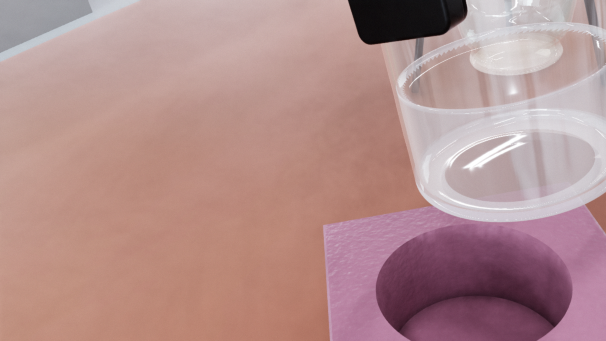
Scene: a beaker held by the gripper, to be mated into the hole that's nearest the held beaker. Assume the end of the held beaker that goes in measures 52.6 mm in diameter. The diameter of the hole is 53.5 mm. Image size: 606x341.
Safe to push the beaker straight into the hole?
No. Tilt the beaker's upper end 5.7 deg to the right and 3.2 deg toward the viewer, pivoting on its lower end. Shift the beaker 14.4 mm to the left and 7.8 mm toward the viewer. Then push it straight in.
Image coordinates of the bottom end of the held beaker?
(517, 168)
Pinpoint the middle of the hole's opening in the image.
(469, 281)
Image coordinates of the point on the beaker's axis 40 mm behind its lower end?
(493, 21)
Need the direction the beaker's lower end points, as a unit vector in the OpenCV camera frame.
[0.29, 0.86, 0.43]
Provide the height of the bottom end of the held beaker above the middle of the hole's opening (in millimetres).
32.0 mm
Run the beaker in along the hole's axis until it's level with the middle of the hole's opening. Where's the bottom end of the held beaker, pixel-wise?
(521, 262)
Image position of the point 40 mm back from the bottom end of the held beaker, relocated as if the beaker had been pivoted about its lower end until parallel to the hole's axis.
(511, 21)
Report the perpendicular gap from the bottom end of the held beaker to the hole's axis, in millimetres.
16.4 mm
